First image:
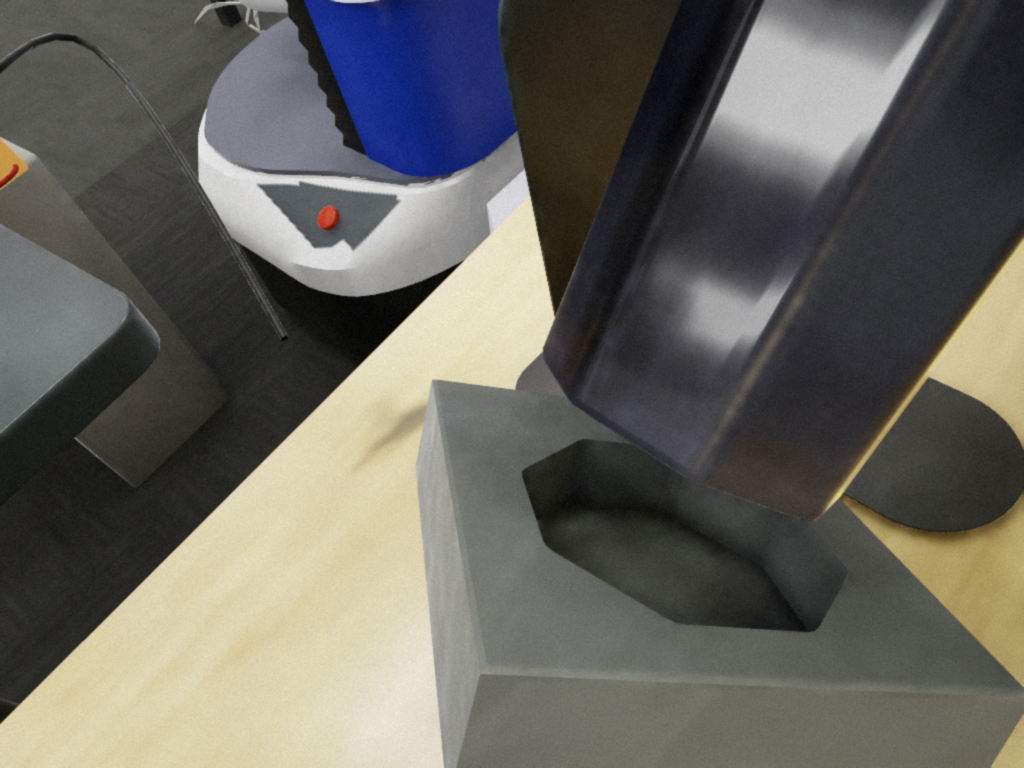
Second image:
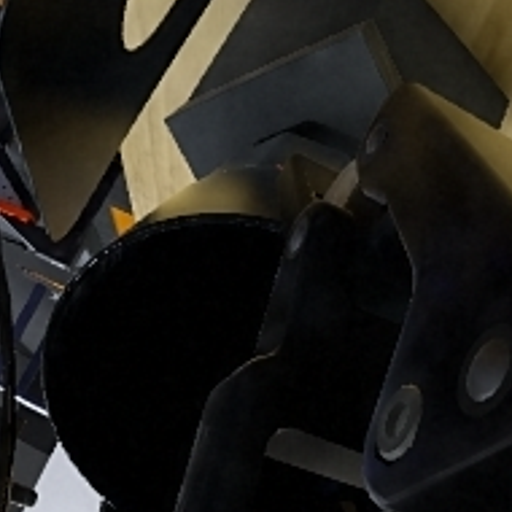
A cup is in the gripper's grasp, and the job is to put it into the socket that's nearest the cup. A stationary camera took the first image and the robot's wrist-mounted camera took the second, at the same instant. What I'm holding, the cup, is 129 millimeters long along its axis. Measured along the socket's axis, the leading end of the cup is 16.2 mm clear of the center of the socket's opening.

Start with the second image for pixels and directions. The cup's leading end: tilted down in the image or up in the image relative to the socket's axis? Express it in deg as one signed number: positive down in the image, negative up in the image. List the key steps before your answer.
Leading end at [292, 210]
50 mm back along its center line: [276, 262]
If it were straight, that would be at [246, 282]
The difference has a component of 22.9 px up in the image
At about 3.0 px/mm, that's 22.9 / 3.0 = 7.6 mm
Its tail end leans asin(7.6 / 50) = 9° that way, so its leading end points down in the image
Answer: +9
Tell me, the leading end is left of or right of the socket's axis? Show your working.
Leading end at [292, 210], socket at [315, 197]
Gap along the axis ≈ 16.2 mm
Pushed straight in, it lands at [303, 192]
Its miss has a component of 11.9 px left
Scale that way ≈ 2.68 px/mm
Offset = 11.9 / 2.68 = 4.4 mm
Answer: left
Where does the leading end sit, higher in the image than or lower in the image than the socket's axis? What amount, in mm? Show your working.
Leading end at [292, 210], socket at [315, 197]
Gap along the axis ≈ 16.2 mm
Pushed straight in, it lands at [303, 192]
Its miss has a component of 3.0 px up in the image
Scale that way ≈ 2.5 px/mm
Offset = 3.0 / 2.5 = 1.2 mm
Answer: 1.2 mm higher
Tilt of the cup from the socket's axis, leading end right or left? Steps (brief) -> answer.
Leading end at [292, 210]
50 mm back along its center line: [276, 262]
If it were straight, that would be at [246, 282]
The difference has a component of 28.7 px right
At about 3.37 px/mm, that's 28.7 / 3.37 = 8.5 mm
Its tail end leans asin(8.5 / 50) = 10° that way, so its leading end points left
Answer: left
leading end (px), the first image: [684, 429]
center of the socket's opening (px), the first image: [680, 520]
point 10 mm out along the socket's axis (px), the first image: [697, 471]
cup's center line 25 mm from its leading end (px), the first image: [756, 298]
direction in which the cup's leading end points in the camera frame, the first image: [-0.41, 0.87, 0.27]
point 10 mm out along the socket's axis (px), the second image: [308, 208]
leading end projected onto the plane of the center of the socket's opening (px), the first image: [657, 508]
